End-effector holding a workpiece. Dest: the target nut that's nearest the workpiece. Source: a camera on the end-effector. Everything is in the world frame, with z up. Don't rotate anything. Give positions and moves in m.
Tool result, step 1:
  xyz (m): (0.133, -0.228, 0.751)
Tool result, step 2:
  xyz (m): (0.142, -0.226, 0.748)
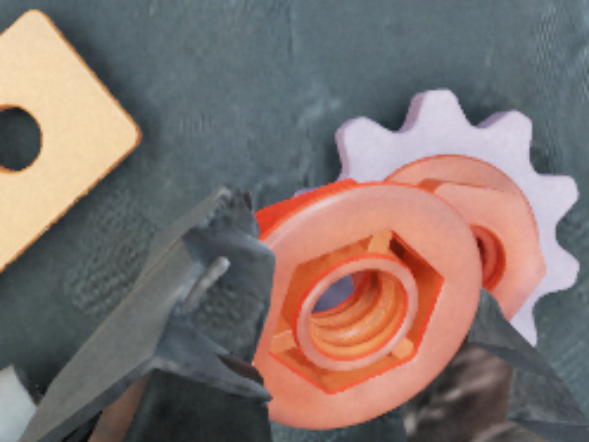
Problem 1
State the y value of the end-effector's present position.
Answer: -0.226
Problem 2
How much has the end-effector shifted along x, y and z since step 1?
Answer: (0.009, 0.002, -0.003)
